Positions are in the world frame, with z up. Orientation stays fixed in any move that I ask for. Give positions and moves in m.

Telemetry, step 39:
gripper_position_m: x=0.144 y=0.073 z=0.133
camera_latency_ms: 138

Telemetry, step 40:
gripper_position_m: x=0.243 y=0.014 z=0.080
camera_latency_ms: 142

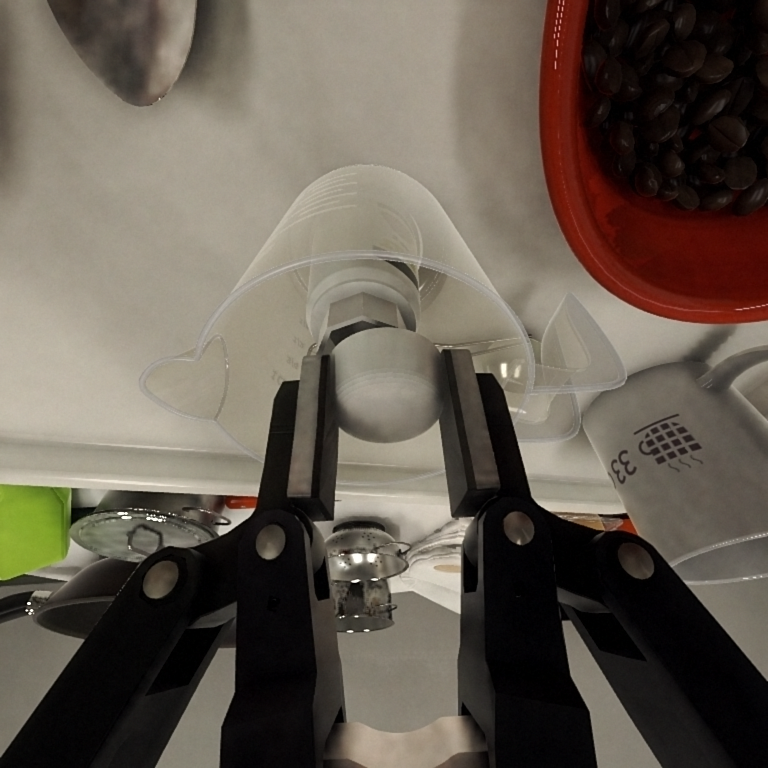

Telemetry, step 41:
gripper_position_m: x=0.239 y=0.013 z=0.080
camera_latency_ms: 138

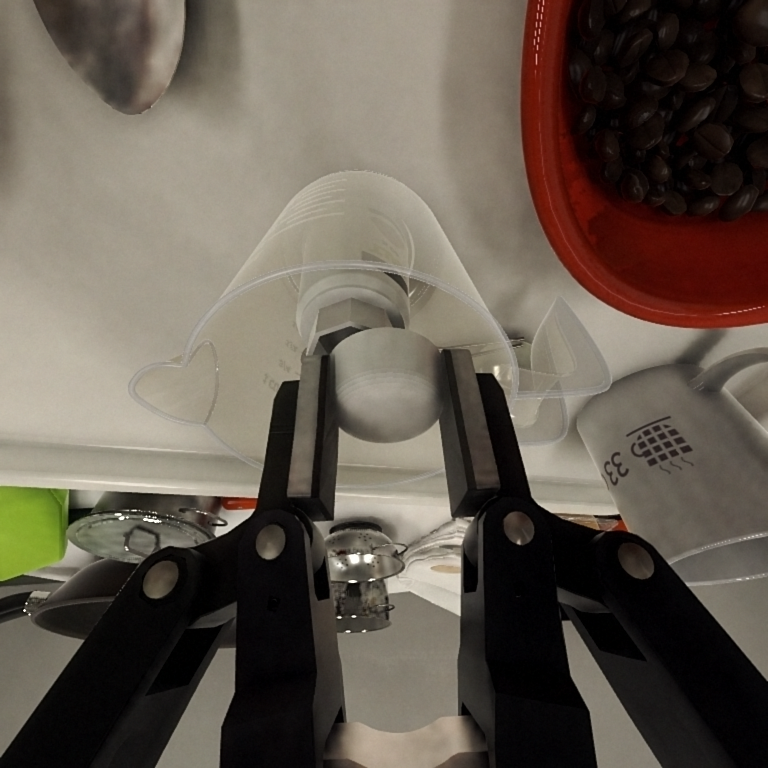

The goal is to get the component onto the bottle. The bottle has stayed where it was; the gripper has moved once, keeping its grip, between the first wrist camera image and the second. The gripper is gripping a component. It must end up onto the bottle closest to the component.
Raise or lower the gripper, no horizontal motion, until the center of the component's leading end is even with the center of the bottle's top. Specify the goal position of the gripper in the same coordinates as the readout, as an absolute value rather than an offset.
x=0.239 y=0.013 z=0.075
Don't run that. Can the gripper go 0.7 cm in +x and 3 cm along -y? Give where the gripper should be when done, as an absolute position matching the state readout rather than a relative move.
x=0.246 y=-0.017 z=0.080
